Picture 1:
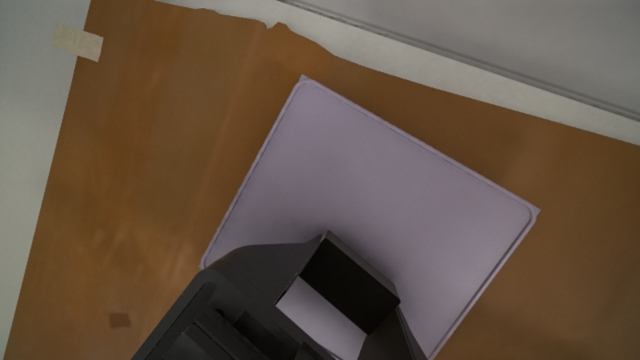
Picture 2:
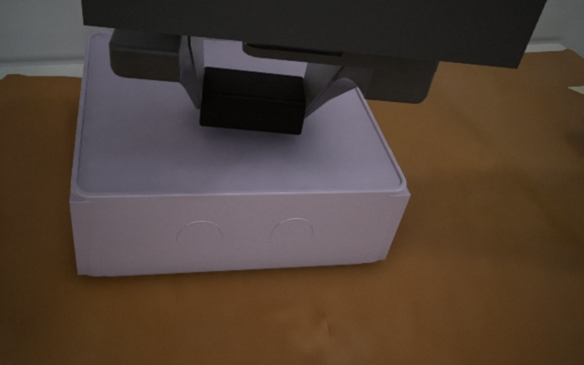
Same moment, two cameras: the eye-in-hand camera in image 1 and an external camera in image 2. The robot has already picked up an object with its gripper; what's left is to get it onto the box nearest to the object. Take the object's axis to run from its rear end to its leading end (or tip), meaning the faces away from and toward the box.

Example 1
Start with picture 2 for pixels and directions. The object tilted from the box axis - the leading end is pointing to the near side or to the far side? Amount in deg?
Near side, 1 degree
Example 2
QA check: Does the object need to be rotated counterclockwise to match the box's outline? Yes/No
Yes
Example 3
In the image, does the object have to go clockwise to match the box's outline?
No.
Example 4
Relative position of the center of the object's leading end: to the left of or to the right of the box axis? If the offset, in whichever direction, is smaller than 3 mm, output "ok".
Right
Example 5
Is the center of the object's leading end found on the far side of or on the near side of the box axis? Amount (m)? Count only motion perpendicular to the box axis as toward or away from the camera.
Near side, 0.0143 m
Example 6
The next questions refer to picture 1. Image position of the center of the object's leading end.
[347, 272]
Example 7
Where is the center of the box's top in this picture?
[352, 242]
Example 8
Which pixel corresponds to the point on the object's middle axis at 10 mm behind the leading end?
[347, 279]
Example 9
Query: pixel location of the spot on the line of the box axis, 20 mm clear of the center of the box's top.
[352, 254]
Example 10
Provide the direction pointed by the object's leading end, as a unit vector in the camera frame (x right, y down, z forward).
[0.12, -0.06, 0.99]
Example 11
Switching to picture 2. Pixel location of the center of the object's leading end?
[250, 117]
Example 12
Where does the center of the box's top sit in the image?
[233, 104]
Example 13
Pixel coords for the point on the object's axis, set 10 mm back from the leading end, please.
[252, 100]
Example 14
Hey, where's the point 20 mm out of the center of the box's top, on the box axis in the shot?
[236, 71]
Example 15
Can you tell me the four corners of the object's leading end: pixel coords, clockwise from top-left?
[201, 98], [297, 108], [301, 136], [198, 127]
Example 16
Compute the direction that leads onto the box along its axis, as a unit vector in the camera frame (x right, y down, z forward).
[-0.16, 0.74, 0.65]
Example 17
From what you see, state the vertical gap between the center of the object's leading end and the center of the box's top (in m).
0.0032 m
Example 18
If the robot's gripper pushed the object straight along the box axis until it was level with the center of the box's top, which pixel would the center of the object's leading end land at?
[249, 122]
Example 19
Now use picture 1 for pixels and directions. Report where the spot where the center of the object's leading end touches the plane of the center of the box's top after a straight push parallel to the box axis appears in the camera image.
[347, 269]
